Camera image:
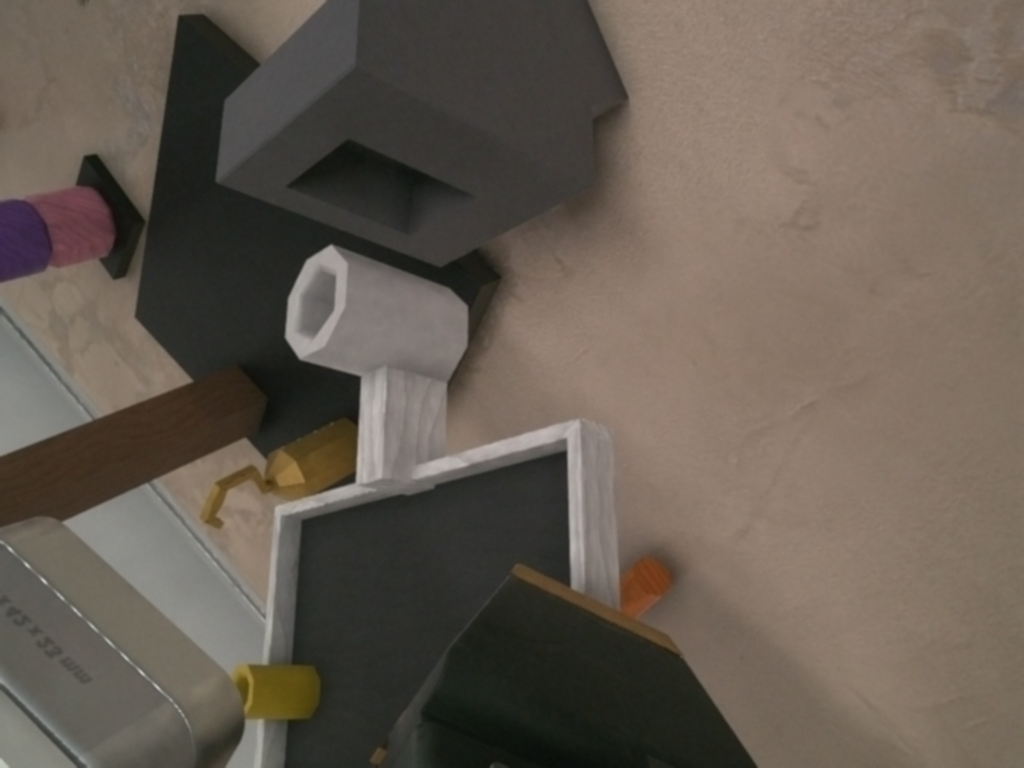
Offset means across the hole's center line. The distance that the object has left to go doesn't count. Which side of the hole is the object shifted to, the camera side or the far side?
The far side, 4.7 mm.
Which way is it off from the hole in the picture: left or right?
Right
